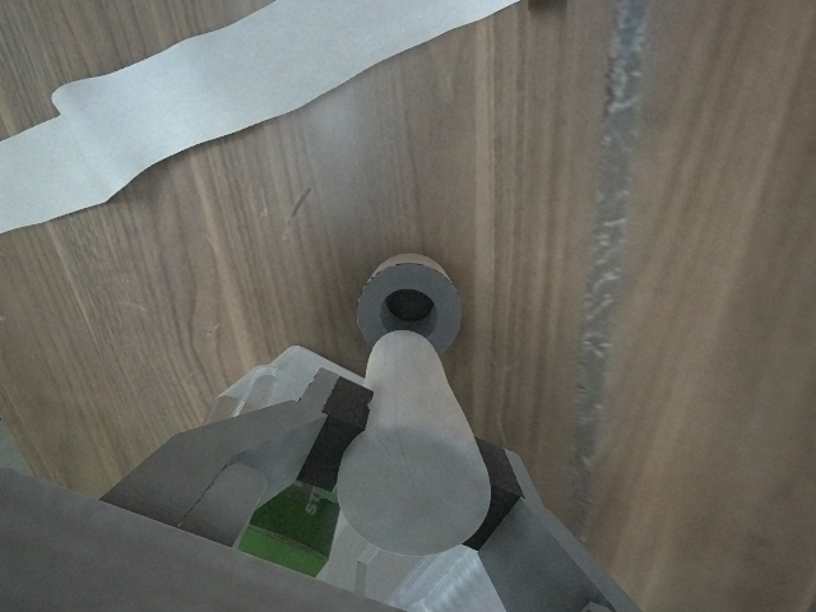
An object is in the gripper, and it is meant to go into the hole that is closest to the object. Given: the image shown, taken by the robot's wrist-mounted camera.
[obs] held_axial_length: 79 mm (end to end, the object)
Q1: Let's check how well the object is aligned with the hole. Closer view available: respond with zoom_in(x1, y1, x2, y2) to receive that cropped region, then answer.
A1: zoom_in(170, 122, 660, 612)
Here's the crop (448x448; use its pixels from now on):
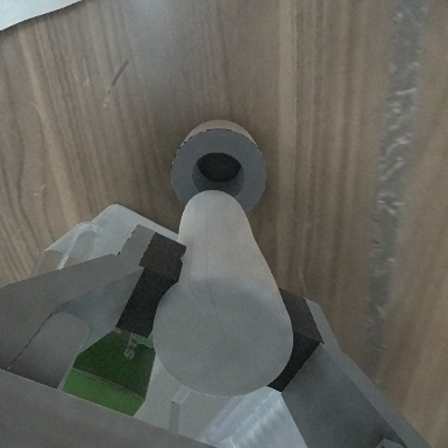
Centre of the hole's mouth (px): (218, 177)
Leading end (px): (214, 217)
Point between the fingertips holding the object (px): (218, 279)
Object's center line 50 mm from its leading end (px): (218, 269)
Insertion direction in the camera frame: [0.01, -0.29, 0.96]
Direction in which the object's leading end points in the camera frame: [-0.04, -0.15, 0.99]
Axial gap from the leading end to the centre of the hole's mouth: 27.8 mm
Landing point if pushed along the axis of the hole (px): (215, 195)
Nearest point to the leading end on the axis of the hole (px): (218, 195)
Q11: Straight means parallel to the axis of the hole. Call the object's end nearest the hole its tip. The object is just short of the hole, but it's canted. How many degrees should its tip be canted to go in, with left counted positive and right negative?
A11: -2.7°
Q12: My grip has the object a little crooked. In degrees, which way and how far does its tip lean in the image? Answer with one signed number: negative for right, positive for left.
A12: 2.7°
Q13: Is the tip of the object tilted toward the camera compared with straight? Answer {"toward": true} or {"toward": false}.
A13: {"toward": false}
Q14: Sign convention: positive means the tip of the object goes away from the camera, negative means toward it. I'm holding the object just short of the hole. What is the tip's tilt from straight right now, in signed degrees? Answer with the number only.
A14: 8.4
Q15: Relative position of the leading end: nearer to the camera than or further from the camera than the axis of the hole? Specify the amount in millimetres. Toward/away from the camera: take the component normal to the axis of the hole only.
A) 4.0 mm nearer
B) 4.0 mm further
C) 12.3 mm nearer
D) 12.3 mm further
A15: D
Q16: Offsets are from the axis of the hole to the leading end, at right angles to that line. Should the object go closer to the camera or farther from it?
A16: Closer
